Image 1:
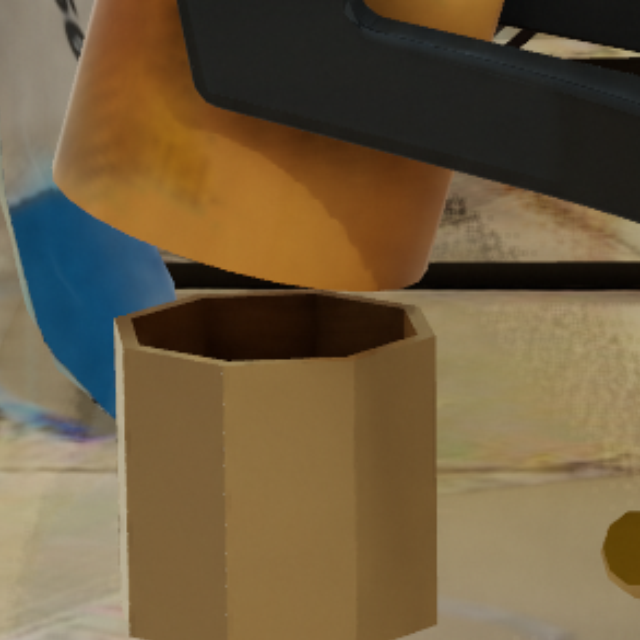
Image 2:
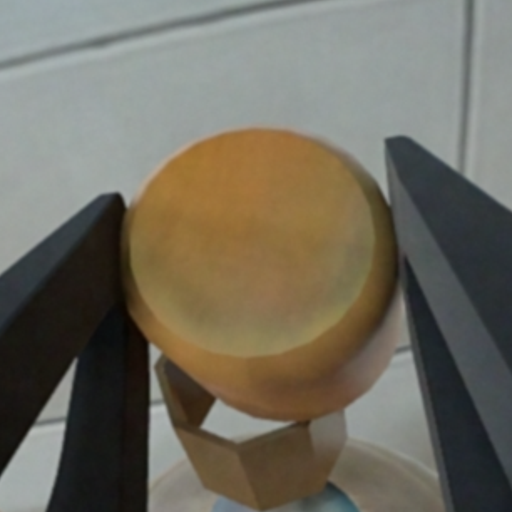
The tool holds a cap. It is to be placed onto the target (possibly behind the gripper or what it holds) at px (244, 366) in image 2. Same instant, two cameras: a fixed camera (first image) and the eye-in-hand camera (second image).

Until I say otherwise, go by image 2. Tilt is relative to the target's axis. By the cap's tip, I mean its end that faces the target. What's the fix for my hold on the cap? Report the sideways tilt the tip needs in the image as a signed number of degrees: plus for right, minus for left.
-3°
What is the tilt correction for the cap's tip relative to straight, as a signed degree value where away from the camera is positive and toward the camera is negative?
-16°
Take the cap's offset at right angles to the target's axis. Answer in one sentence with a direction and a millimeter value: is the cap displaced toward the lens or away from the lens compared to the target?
It is displaced 3.0 mm away from the lens.
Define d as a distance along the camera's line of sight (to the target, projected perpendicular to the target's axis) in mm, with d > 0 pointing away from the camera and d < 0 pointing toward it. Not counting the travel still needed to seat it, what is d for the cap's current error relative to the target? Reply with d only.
3.0
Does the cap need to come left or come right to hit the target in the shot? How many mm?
Left, 8.2 mm
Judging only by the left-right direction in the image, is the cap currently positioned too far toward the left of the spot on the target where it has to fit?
No
